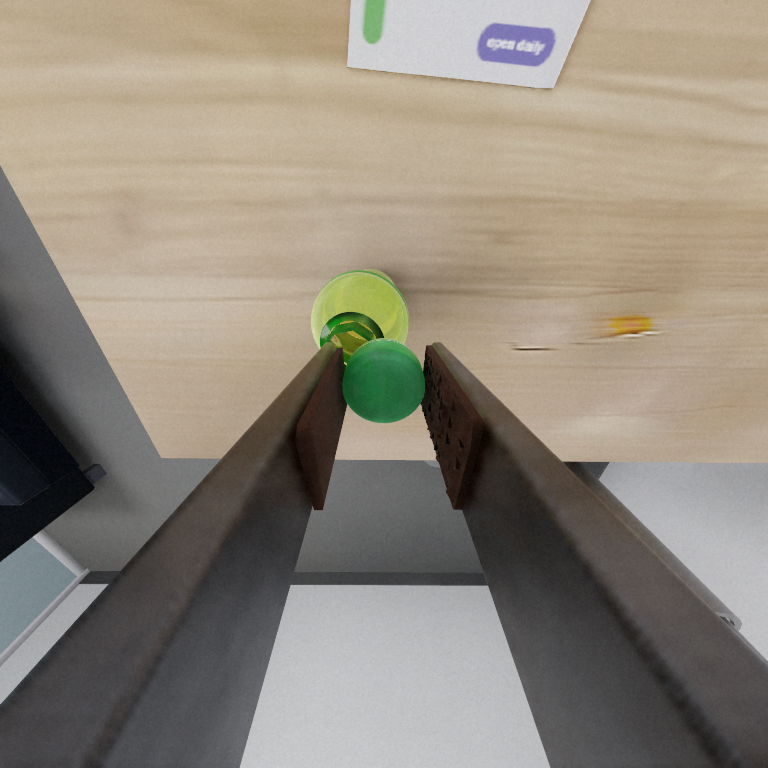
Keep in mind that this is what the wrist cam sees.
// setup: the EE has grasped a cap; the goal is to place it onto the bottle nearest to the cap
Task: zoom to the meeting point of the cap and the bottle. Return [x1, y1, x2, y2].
[290, 300, 490, 500]
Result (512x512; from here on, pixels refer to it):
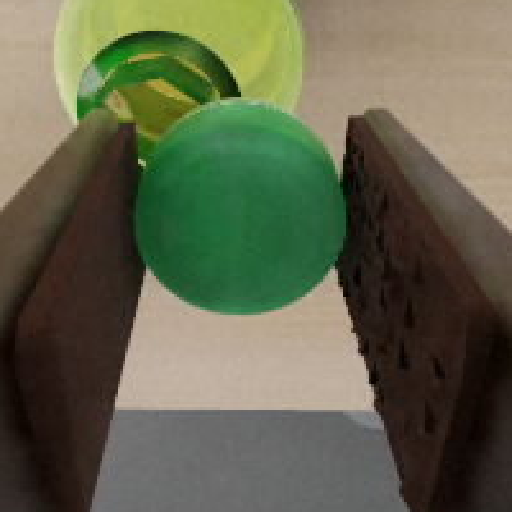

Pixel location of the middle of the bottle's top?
[151, 140]

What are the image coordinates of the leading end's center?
[239, 187]

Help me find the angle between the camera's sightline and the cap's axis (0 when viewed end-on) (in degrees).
23 degrees

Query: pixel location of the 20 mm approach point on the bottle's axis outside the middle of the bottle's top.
[133, 187]

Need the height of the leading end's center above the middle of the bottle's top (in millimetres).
12 mm

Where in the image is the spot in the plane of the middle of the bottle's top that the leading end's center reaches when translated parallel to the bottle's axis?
[239, 159]

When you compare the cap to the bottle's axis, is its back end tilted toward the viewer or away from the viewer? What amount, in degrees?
Toward, 1 degree
